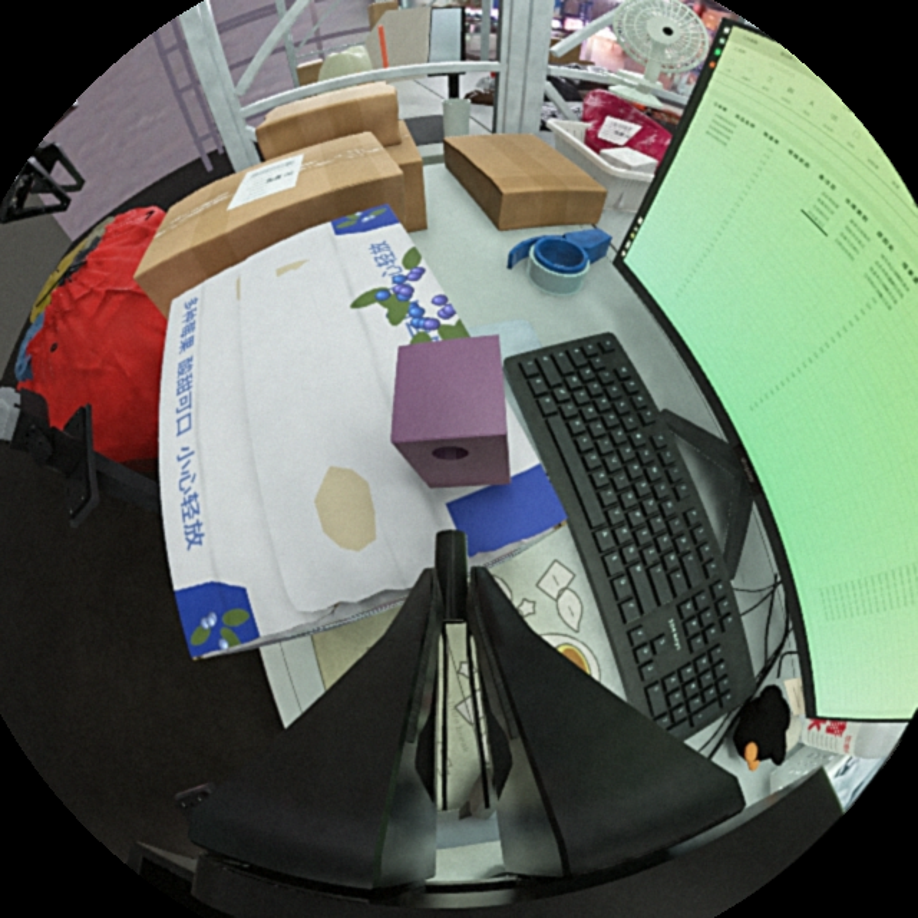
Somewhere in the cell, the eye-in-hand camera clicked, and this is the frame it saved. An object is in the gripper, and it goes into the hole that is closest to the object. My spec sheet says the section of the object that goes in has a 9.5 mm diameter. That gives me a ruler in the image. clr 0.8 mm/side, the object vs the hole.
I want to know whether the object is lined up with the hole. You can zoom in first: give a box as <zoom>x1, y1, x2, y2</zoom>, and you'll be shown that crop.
<zoom>330, 390, 570, 630</zoom>
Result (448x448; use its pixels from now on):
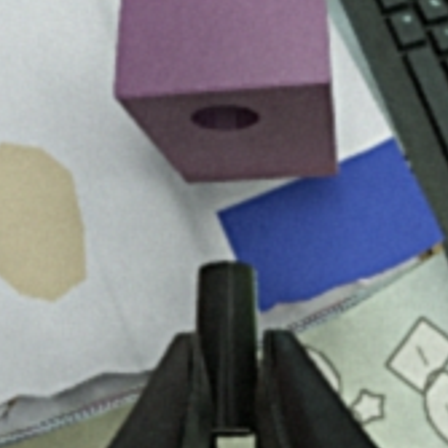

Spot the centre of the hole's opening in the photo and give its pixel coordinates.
[225, 118]

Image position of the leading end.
[226, 270]

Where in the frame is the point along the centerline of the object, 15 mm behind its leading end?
[226, 365]

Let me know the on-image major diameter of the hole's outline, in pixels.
70

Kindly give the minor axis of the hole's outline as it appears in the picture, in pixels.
26

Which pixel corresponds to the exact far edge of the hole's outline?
[225, 130]

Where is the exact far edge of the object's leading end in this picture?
[226, 280]

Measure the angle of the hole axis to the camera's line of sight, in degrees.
69

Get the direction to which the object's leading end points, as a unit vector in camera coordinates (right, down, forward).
[-0.01, -0.84, 0.54]

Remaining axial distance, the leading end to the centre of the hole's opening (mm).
24 mm

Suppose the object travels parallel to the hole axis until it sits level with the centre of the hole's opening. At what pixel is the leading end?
[225, 127]

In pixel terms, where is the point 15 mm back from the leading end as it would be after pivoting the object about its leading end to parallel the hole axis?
[227, 367]

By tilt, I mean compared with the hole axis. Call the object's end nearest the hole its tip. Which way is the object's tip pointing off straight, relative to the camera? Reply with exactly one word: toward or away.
away

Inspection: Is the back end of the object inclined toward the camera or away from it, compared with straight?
The back end is inclined 12° toward the camera.

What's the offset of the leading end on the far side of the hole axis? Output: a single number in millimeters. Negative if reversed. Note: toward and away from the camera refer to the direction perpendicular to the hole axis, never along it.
4

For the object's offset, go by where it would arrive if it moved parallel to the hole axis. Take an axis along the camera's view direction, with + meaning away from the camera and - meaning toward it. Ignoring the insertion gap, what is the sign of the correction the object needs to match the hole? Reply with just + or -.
-
